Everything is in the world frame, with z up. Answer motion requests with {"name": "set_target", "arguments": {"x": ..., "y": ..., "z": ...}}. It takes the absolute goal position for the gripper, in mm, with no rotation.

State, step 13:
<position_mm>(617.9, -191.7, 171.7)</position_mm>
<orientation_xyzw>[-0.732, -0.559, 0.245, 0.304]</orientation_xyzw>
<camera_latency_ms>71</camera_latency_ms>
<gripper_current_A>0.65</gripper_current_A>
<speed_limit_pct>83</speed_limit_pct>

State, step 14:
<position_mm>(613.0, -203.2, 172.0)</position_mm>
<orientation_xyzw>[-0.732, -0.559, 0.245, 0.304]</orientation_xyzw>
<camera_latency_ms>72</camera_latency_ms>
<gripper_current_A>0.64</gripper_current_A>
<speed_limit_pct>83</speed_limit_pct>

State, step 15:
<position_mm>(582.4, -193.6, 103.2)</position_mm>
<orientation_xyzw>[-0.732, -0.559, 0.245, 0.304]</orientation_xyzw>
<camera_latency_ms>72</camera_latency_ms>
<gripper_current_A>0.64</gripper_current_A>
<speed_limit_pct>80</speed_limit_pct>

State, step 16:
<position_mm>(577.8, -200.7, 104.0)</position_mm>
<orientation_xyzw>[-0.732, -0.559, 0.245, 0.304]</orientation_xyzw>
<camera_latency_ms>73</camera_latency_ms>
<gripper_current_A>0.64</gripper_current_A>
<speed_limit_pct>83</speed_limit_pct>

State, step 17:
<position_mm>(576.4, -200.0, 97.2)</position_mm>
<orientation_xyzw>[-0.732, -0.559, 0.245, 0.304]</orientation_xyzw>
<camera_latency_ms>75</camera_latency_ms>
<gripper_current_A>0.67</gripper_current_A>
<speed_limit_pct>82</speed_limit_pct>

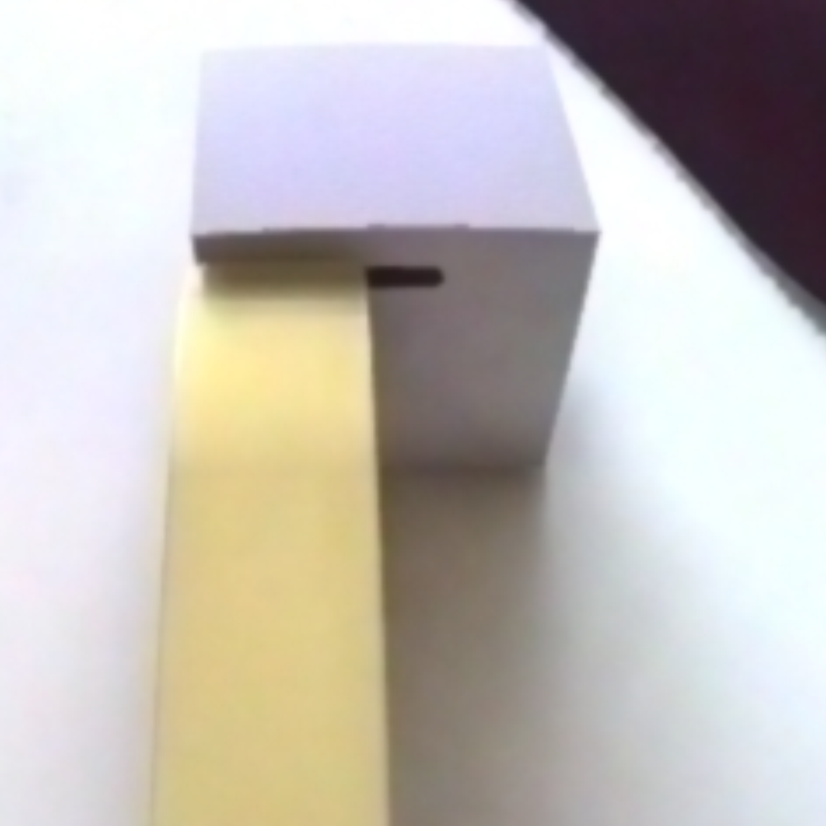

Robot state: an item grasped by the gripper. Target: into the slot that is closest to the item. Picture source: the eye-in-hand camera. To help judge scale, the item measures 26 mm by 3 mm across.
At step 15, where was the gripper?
(582.4, -193.6, 103.2)
